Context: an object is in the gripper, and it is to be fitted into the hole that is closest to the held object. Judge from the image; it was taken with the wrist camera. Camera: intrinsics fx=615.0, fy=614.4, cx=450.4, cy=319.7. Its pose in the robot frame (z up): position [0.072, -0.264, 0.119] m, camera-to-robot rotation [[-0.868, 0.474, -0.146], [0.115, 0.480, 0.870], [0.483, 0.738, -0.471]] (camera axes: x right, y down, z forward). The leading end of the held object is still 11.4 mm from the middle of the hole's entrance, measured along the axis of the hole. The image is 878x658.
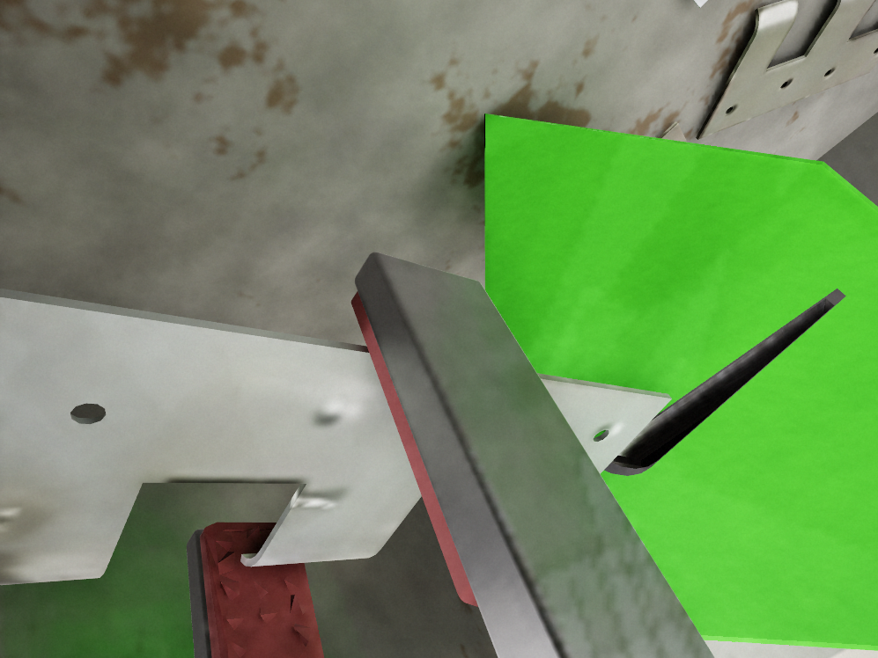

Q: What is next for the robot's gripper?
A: Swing the object's tail end 25° right, pivoting on its leading end. Shift the object 26.1 mm right and 17.6 mm toward the top of the picture. Then slide it straight in.
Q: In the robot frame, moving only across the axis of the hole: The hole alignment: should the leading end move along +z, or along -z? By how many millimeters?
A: -z, 0.5 mm
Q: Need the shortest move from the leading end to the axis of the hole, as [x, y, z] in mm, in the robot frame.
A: [-28.6, -13.1, -0.5]
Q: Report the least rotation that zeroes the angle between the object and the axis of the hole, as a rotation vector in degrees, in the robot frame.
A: [-12, -6, -21]
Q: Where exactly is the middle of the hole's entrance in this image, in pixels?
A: (720, 394)
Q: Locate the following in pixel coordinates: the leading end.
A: (584, 483)
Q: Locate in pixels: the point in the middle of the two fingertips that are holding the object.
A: (317, 430)
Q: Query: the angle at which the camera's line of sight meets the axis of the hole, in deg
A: 9°
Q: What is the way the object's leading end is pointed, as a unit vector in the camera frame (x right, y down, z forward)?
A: [0.79, 0.16, 0.59]
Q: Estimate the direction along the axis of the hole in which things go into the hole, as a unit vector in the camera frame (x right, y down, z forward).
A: [0.47, 0.24, 0.85]
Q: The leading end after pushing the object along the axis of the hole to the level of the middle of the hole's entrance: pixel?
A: (599, 484)
